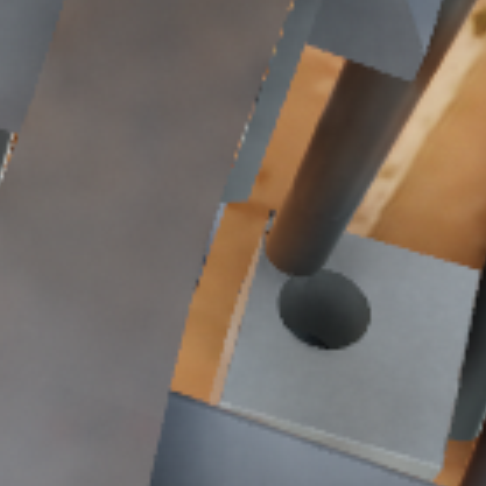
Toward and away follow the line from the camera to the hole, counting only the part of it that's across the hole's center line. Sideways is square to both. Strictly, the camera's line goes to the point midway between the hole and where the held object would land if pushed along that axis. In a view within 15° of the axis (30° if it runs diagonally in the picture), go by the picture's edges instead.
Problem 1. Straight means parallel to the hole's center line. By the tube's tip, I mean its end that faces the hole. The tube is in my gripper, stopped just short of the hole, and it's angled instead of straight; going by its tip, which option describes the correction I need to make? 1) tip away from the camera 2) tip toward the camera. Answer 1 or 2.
2
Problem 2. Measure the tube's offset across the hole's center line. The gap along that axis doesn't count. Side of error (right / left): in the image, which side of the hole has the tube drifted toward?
Left
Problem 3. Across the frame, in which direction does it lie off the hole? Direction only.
left
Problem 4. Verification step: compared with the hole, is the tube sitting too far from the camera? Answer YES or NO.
YES
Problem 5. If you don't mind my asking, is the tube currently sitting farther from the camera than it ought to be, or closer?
farther
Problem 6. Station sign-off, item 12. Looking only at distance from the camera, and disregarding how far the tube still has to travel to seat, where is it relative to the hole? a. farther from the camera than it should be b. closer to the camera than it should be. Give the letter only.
a
